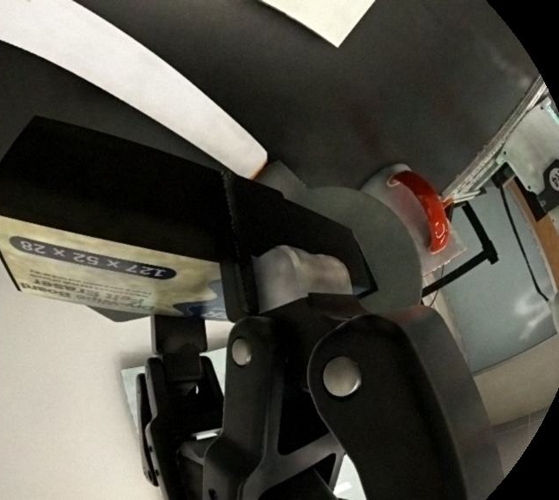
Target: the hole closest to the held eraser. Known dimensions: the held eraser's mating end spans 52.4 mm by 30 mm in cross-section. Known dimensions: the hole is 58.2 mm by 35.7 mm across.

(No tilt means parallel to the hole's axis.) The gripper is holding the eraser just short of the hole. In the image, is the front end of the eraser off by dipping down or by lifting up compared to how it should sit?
down
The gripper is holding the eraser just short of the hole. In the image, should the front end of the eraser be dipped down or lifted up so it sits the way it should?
up
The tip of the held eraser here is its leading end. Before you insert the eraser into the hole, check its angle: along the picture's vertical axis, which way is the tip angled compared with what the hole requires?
Down
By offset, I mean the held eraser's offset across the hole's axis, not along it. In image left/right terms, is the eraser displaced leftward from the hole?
No
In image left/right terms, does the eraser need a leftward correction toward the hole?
Yes
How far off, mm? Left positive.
-2.7 mm
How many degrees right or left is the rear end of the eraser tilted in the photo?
24° left.
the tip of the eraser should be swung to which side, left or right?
left
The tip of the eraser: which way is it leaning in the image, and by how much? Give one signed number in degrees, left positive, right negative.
-24°
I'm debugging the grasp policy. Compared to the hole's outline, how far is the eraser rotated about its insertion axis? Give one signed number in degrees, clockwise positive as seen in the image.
4°
